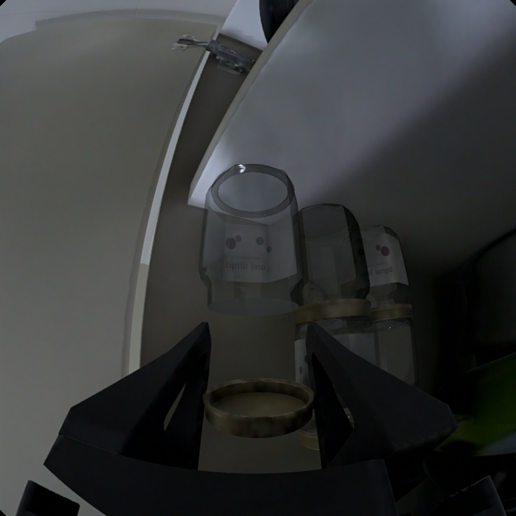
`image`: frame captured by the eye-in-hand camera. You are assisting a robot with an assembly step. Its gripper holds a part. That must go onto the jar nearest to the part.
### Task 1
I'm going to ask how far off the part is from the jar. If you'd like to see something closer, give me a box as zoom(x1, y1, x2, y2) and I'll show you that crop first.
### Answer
zoom(160, 230, 350, 420)
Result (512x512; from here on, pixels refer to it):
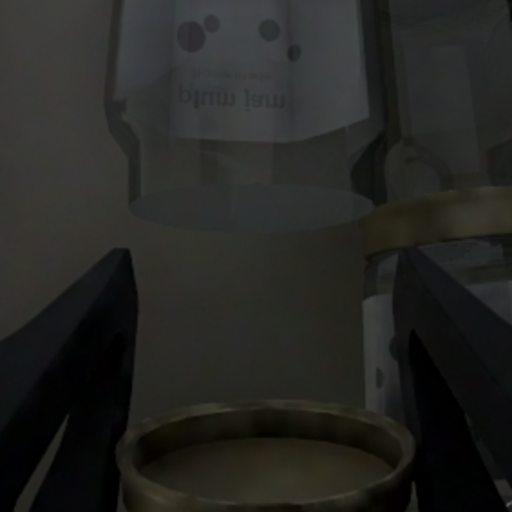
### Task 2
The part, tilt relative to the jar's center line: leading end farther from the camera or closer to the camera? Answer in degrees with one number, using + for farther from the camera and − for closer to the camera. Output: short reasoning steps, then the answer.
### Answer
Leading end at (266,441)
10 mm back along its center line: (266,495)
If it were straight, that would be at (266,499)
The difference has a component of 3.0 px farther from the camera
At about 1.32 px/mm, that's 3.0 / 1.32 = 2.3 mm
Its rear end leans asin(2.3 / 10) = 13° that way, so its leading end points closer to the camera
So: -13
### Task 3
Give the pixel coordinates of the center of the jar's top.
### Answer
(251,213)
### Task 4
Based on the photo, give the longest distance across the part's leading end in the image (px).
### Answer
303
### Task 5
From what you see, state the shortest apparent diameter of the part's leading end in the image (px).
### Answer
107
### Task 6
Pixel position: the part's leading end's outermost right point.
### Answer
(414,434)
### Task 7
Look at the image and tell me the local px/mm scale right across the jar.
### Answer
6.0
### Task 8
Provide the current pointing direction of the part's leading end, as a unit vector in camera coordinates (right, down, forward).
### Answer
[-0.01, -0.98, 0.18]
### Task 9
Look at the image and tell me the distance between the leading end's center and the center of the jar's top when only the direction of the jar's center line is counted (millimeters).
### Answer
38.2
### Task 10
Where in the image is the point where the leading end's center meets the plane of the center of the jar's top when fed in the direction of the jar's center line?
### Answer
(264,213)
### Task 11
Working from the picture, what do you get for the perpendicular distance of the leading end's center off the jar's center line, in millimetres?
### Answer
2.2
